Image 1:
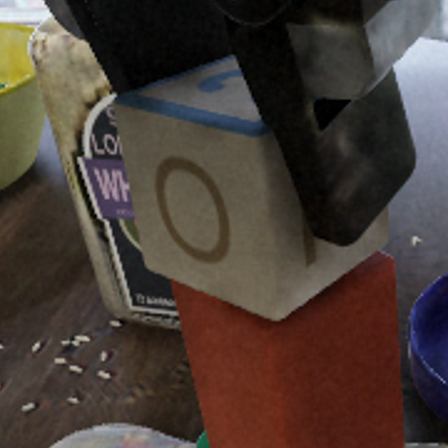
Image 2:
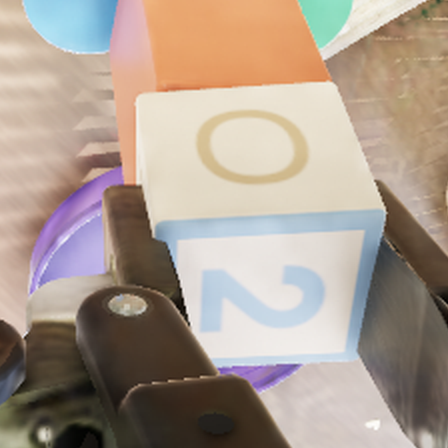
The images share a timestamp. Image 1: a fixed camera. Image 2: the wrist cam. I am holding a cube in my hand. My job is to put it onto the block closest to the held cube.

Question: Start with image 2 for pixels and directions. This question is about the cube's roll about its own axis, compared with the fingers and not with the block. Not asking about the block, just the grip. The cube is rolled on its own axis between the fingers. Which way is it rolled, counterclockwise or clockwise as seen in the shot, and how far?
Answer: Counterclockwise, 3°
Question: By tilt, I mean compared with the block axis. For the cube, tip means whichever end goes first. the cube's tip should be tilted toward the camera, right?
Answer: no
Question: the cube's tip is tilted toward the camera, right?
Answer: yes
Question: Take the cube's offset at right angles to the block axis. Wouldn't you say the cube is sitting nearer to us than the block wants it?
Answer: Yes
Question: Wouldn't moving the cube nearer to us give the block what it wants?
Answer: No
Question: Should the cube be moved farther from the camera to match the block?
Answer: Yes
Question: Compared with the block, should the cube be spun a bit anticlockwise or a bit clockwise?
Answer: clockwise
